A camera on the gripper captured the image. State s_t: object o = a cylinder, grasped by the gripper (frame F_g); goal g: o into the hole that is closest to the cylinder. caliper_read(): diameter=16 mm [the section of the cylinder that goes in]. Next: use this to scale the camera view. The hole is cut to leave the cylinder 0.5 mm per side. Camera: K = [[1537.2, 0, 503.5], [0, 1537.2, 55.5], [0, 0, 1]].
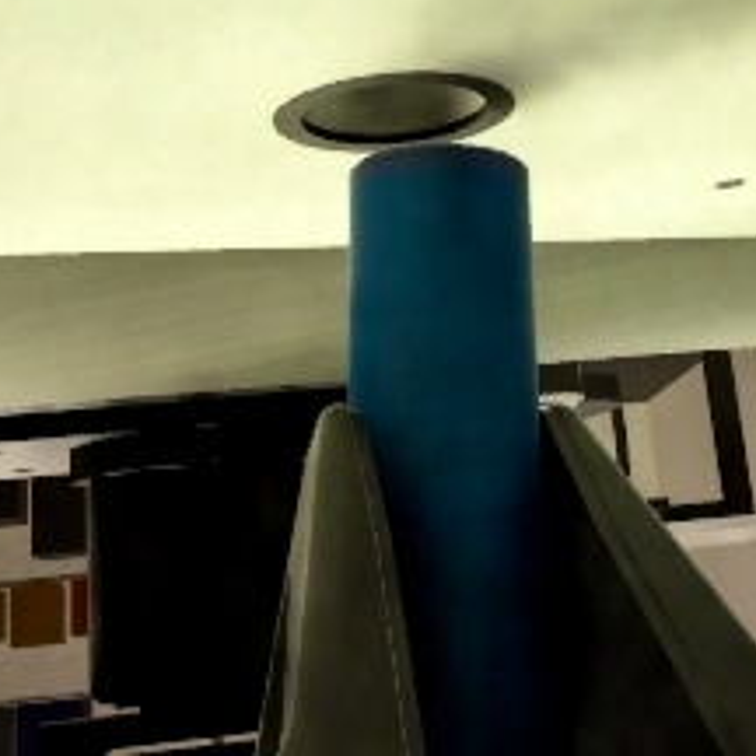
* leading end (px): [439, 169]
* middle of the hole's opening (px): [394, 115]
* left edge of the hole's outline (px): [300, 123]
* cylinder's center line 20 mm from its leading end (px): [443, 397]
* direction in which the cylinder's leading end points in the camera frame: [-0.03, -0.93, 0.37]
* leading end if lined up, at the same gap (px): [400, 182]
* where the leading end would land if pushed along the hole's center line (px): [432, 101]
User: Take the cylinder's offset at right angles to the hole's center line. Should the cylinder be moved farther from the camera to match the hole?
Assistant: Yes
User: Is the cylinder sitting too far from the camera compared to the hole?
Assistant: No
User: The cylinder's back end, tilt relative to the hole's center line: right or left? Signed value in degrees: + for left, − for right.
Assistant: 4
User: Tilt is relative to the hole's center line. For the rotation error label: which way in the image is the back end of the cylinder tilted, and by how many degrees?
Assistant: Left, 4°
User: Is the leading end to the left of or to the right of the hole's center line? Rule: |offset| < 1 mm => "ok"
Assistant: right
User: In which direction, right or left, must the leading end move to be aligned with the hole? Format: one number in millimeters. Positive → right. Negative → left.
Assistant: -3.5
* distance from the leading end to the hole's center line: 4.6 mm
